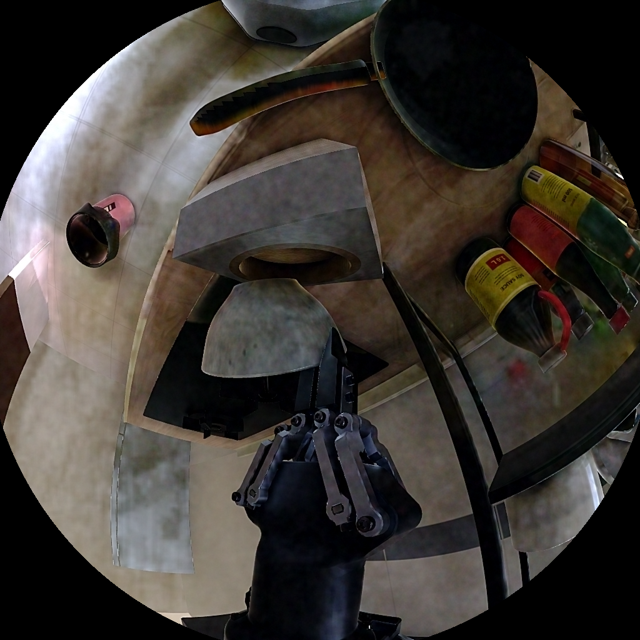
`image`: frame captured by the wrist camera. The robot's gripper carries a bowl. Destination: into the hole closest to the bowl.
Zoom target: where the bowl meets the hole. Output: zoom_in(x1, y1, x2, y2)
zoom_in(110, 190, 390, 470)
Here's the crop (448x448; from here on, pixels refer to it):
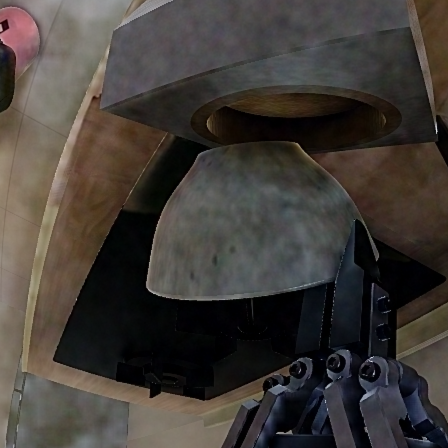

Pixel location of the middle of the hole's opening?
(296, 127)

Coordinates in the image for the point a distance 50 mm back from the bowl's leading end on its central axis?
(260, 254)

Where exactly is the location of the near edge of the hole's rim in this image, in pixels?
(303, 92)

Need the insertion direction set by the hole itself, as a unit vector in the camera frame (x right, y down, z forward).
[-0.04, -1.00, 0.08]

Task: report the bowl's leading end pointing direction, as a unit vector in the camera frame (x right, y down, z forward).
[-0.12, -0.99, -0.03]

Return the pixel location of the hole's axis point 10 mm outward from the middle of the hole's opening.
(296, 146)

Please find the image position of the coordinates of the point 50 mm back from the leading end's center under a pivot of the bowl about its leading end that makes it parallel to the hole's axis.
(249, 255)

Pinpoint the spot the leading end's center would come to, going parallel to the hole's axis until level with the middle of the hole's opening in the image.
(248, 127)

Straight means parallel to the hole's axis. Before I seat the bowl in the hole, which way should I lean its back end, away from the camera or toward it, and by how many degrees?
Toward the camera, by 6 degrees.

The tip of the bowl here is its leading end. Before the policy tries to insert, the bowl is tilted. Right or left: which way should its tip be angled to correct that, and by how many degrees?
Right, 6 degrees

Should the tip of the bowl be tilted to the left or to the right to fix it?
The tip should be tilted to the right.
